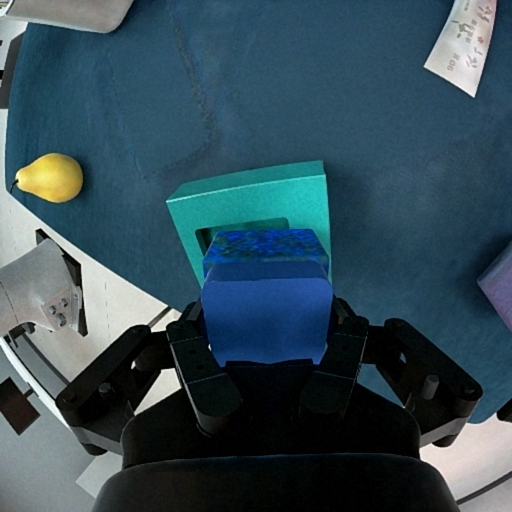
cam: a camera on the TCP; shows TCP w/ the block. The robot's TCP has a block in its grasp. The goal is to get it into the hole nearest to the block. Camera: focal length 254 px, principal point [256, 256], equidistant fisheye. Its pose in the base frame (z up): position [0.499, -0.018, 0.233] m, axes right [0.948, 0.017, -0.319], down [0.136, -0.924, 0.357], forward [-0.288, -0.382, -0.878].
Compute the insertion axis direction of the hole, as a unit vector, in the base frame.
[-0.22, 0.24, -0.95]
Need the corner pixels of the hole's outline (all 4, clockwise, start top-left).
[193, 229], [287, 216], [298, 290], [219, 296]
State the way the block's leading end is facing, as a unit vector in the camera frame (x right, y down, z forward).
[0.02, -0.41, 0.91]
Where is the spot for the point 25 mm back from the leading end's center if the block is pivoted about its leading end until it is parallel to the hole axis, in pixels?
[263, 300]
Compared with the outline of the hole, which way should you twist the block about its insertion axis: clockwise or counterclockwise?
Twist it counterclockwise.
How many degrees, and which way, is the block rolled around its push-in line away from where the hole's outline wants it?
8.8° clockwise.
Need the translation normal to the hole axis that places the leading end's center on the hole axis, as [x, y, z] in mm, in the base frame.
[-12.9, 0.7, 3.1]
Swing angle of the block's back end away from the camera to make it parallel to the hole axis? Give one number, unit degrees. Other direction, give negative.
12.5
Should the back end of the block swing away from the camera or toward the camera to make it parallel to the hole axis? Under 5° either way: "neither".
Away
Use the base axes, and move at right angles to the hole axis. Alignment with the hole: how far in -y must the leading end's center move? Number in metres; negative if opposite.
-0.0007
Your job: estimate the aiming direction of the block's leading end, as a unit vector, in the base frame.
[-0.30, 0.03, -0.95]
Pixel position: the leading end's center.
[265, 274]
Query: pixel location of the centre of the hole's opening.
[248, 262]
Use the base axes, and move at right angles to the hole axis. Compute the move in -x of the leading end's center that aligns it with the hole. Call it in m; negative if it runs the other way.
0.0129
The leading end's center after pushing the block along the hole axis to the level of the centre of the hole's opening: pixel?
[267, 264]
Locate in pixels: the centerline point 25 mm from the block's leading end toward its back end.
[266, 293]
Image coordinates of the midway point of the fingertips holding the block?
[266, 308]
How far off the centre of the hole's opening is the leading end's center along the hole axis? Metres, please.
0.0113 m
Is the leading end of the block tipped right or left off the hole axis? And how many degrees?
3.0° left
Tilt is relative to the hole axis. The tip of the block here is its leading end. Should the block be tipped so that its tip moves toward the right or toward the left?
Its tip should move toward the right.
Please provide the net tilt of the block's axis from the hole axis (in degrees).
12.8
